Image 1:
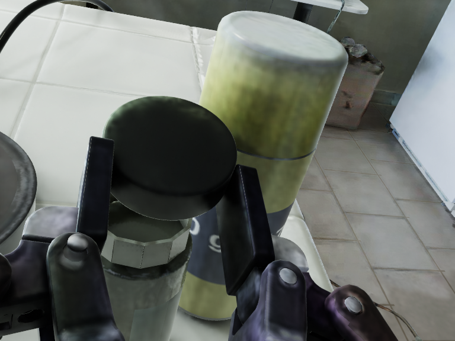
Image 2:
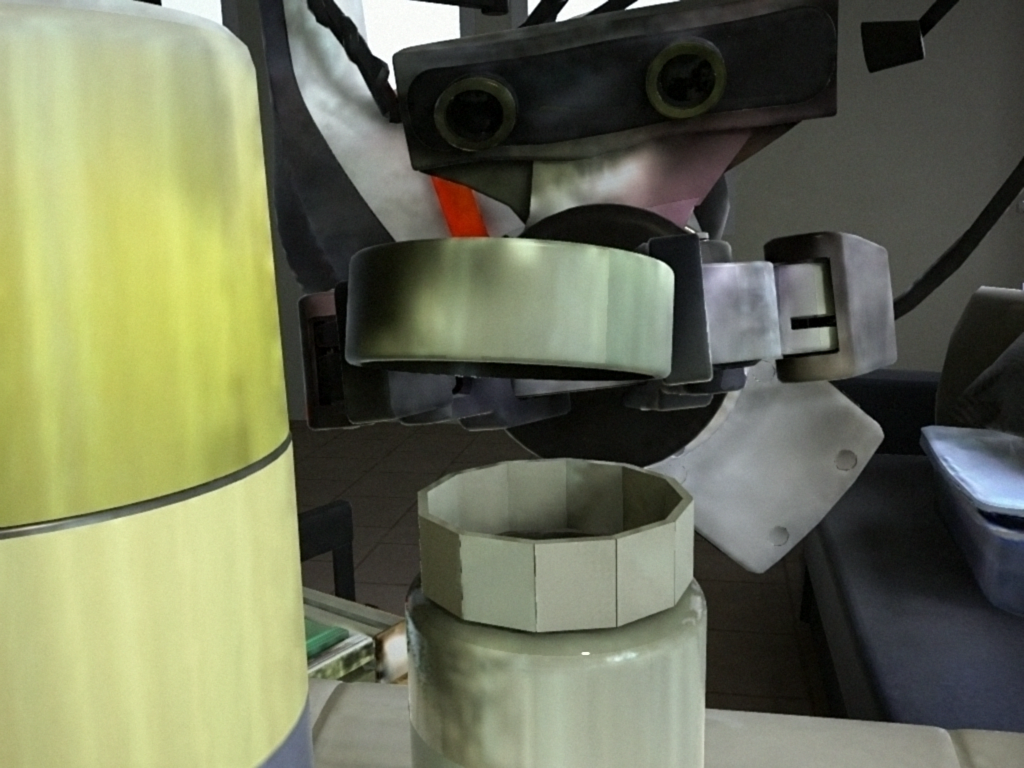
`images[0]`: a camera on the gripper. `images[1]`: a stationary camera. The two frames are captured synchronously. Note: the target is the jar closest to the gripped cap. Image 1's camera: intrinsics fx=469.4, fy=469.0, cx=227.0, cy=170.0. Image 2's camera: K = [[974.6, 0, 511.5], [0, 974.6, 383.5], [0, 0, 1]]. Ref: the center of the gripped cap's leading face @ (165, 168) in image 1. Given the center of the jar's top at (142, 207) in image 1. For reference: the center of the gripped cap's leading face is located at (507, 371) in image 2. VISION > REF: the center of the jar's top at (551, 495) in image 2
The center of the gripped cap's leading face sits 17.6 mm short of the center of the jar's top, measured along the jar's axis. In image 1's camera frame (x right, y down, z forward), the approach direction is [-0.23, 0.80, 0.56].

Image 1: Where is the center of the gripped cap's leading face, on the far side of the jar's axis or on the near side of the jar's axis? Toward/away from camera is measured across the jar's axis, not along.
far side
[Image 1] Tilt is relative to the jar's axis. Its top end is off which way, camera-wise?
Toward the camera.
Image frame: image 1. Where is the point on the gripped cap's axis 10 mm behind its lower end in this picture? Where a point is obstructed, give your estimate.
(169, 149)
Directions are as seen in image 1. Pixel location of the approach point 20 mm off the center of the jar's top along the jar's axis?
(150, 162)
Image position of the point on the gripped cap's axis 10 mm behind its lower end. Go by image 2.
(510, 298)
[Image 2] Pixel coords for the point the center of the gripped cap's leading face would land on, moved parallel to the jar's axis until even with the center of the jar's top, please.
(510, 495)
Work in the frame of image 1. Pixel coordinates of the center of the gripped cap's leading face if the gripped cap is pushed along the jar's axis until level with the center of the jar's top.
(158, 206)
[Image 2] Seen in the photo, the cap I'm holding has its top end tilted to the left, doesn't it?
No
